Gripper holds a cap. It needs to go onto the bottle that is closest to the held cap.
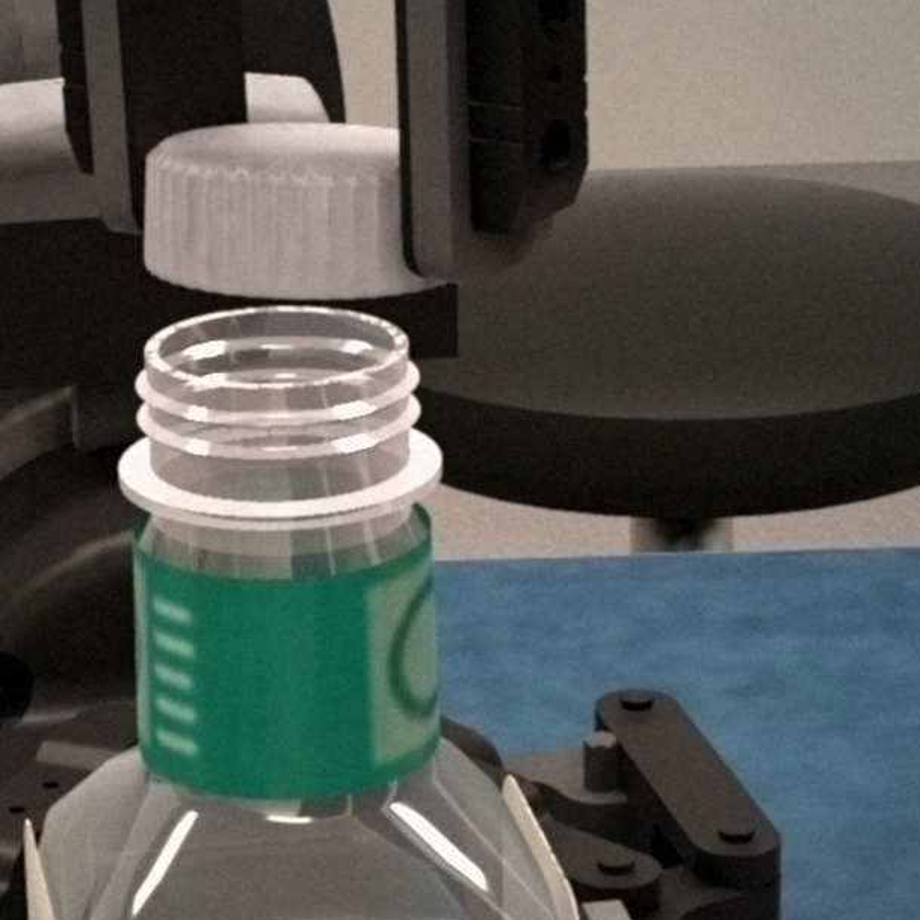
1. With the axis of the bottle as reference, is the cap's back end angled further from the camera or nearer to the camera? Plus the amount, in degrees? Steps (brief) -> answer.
If it were straight, the cap would be seen about 73° from end-on
It's seen about 79° from end-on
Its back end leans 79 - 73 = 6° further from the camera, so its bottom points nearer to the camera
Answer: Further, 6°
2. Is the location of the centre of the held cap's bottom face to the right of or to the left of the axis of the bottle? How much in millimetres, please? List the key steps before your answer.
Bottom at [304, 267], bottle at [276, 346]
Gap along the axis ≈ 8.0 mm
Pushed straight on, it lands at [306, 334]
Its miss has a component of 30.6 px to the right
Scale that way ≈ 8.68 px/mm
Offset = 30.6 / 8.68 = 3.5 mm
Answer: Right, 3.5 mm
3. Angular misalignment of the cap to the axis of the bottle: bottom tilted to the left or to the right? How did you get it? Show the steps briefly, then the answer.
Bottom at [304, 267]
10 mm back along its center line: [305, 181]
If it were straight, that would be at [302, 183]
The difference has a component of 3.9 px to the right
At about 8.75 px/mm, that's 3.9 / 8.75 = 0.4 mm
Its back end leans asin(0.4 / 10) = 2° that way, so its bottom points to the left
Answer: Left
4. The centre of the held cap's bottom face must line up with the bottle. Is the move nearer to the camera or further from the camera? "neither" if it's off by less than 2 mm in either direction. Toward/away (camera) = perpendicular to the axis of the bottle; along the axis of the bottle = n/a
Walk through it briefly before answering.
Bottom at [304, 267], bottle at [276, 346]
Gap along the axis ≈ 8.0 mm
Pushed straight on, it lands at [306, 334]
Its miss has a component of 11.0 px further from the camera
Scale that way ≈ 2.67 px/mm
Offset = 11.0 / 2.67 = 4.1 mm
Answer: Nearer
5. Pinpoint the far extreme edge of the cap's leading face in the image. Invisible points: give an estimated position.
[302, 237]
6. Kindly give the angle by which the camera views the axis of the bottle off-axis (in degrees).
72°
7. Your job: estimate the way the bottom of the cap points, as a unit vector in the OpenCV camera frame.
[-0.02, 0.96, 0.26]
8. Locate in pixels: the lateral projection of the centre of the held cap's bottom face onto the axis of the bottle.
[274, 279]
